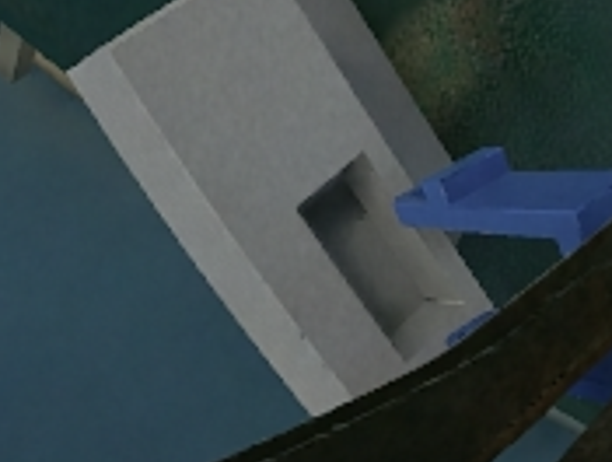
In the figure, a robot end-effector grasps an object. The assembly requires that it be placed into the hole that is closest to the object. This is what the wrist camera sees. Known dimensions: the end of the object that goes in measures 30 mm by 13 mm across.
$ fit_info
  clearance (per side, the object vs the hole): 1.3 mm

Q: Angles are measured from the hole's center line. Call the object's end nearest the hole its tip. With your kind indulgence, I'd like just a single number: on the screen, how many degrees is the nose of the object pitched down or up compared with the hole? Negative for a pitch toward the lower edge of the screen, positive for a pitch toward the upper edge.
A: +4°

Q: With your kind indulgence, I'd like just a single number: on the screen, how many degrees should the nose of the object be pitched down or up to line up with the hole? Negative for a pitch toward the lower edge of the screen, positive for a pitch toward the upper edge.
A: -4°

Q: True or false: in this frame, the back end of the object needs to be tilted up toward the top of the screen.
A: True

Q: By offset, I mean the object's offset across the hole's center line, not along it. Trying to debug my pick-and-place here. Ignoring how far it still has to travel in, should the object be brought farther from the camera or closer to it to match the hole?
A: Closer

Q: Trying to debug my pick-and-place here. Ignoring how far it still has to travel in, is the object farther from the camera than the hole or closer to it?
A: Farther

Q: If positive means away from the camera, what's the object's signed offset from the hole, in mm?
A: +11 mm

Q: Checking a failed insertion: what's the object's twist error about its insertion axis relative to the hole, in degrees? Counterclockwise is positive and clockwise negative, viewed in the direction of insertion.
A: -13°

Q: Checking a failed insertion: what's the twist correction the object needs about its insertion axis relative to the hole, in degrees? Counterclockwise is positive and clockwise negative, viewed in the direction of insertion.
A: 13°

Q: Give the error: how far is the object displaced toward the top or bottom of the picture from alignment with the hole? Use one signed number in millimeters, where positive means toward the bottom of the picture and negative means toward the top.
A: +1 mm

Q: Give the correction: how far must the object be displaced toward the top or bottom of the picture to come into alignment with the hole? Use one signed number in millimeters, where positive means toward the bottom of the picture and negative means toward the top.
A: -1 mm
